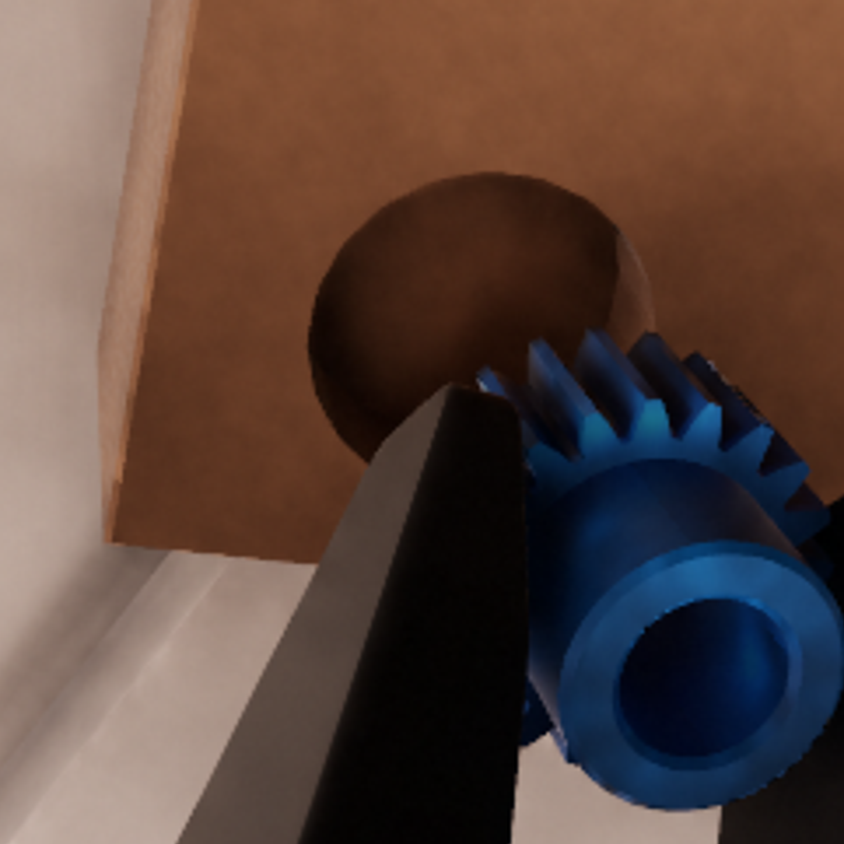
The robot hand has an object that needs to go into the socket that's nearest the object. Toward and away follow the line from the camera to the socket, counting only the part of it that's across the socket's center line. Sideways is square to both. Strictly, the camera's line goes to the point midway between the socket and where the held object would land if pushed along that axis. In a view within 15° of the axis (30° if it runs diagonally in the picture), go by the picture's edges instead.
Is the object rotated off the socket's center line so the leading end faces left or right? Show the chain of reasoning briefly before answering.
Leading end at [585, 504]
20 mm back along its center line: [704, 677]
If it were straight, that would be at [664, 679]
The difference has a component of 36.9 px right
At about 19.98 px/mm, that's 36.9 / 19.98 = 1.8 mm
Its rear end leans asin(1.8 / 20) = 5° that way, so its leading end points left
=> Left
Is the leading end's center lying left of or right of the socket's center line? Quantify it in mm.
1.7 mm right
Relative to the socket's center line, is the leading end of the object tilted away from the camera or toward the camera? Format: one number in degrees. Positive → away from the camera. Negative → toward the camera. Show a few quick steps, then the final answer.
Leading end at [585, 504]
20 mm back along its center line: [704, 677]
If it were straight, that would be at [664, 679]
The difference has a component of 15.8 px away from the camera
At about 17.22 px/mm, that's 15.8 / 17.22 = 0.9 mm
Its rear end leans asin(0.9 / 20) = 3° that way, so its leading end points toward the camera
=> -3
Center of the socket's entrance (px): [483, 338]
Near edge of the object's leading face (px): [517, 346]
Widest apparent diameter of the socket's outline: 350 px
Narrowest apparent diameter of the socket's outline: 317 px
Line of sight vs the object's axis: 31°
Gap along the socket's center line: 31.8 mm
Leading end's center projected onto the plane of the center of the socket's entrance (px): [494, 304]
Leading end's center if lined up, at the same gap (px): [571, 545]
